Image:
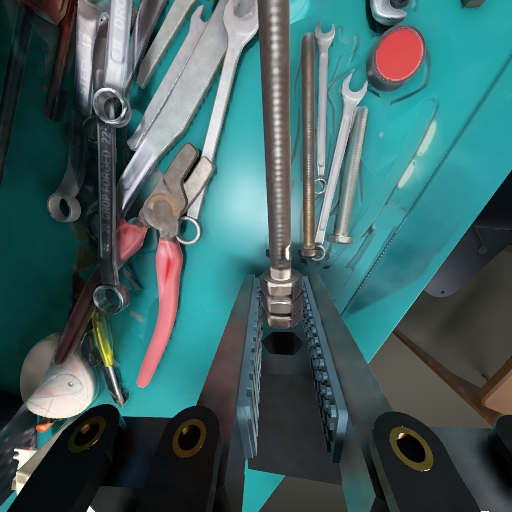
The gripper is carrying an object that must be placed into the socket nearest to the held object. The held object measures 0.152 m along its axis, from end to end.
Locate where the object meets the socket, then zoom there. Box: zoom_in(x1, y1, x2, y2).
zoom_in(180, 150, 400, 370)
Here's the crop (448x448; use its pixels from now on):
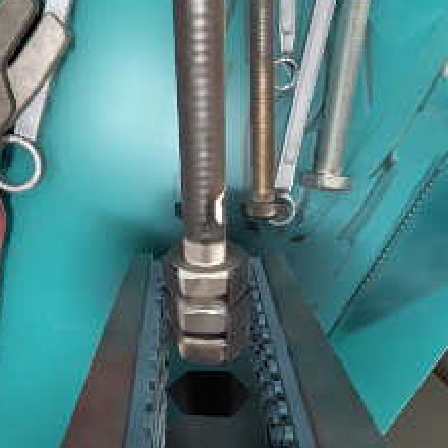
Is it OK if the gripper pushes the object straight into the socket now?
Not yet. Tilt the object's tail end 11° away from the camera, pivoting on its leading end. Then guide it straight in.
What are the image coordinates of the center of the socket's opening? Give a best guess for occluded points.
(208, 391)
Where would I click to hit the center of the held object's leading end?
(207, 340)
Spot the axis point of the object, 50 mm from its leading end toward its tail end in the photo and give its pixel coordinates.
(202, 128)
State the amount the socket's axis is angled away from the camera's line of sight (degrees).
56°
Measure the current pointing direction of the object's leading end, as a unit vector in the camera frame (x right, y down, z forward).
[0.07, 0.91, 0.40]
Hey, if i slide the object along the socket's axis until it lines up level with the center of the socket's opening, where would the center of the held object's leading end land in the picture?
(209, 391)
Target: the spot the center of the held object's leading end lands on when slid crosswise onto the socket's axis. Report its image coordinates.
(207, 340)
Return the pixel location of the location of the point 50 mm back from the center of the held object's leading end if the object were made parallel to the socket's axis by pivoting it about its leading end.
(202, 122)
